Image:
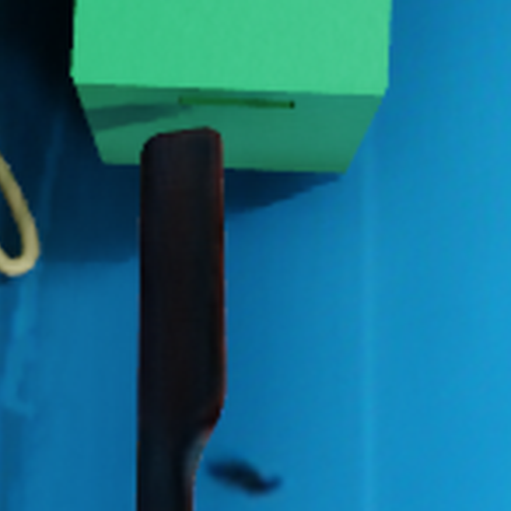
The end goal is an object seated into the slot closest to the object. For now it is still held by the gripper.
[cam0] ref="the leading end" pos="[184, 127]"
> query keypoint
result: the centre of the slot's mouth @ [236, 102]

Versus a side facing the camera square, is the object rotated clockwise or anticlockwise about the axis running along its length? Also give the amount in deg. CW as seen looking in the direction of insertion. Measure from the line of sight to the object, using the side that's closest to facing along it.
1° clockwise
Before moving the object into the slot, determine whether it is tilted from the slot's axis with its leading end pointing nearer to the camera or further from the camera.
further
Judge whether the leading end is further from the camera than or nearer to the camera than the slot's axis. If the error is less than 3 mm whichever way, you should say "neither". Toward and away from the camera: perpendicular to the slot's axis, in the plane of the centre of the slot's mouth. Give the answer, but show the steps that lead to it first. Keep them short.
Leading end at [184, 127], slot at [236, 102]
Gap along the axis ≈ 2.3 mm
Pushed straight in, it lands at [186, 98]
Its miss has a component of 1.5 px nearer to the camera
Scale that way ≈ 3.0 px/mm
Offset = 1.5 / 3.0 = 0.5 mm
Answer: neither
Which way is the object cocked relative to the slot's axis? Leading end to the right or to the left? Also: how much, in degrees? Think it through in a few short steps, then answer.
Leading end at [184, 127]
20 mm back along its center line: [171, 379]
If it were straight, that would be at [171, 383]
The difference has a component of 0.7 px to the right
At about 13.21 px/mm, that's 0.7 / 13.21 = 0.1 mm
Its tail end leans asin(0.1 / 20) = 0° that way
Answer: 0°
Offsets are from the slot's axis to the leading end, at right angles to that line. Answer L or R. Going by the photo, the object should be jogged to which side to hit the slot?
R
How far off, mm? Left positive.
3.9 mm
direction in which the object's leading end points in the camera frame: [0.06, -0.97, 0.22]
